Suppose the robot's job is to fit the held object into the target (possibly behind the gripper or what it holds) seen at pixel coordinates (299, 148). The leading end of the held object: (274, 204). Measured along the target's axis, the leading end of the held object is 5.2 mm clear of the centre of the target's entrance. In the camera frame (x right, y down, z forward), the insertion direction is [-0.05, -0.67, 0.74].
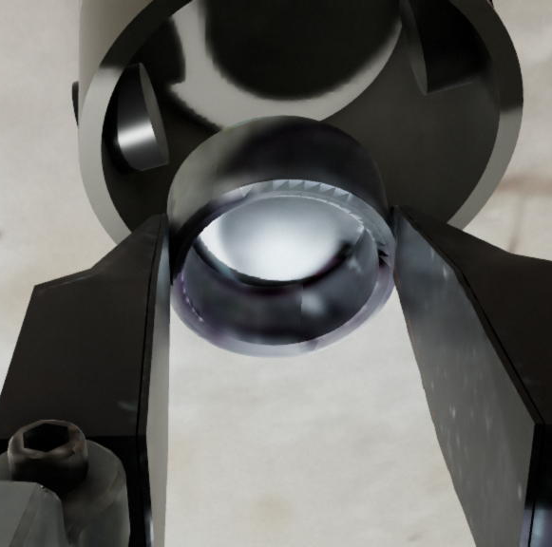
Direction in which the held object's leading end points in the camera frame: [0.01, -0.65, 0.76]
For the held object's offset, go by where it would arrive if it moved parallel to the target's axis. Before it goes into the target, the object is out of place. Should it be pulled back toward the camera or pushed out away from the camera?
Pulled back
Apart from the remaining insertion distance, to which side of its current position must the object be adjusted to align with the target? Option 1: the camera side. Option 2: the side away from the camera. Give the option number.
1
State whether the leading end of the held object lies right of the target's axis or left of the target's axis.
Left
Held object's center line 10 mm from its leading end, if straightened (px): (284, 251)
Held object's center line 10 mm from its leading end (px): (280, 249)
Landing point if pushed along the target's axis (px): (269, 181)
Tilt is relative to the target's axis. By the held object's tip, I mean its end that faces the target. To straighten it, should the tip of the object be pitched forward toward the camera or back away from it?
The tip should be pitched forward toward the camera.
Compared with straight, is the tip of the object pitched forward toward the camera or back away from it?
The tip is pitched back away from the camera.
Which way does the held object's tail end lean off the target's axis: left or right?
Left
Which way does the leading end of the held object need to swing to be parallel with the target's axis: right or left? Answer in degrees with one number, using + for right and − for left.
-3
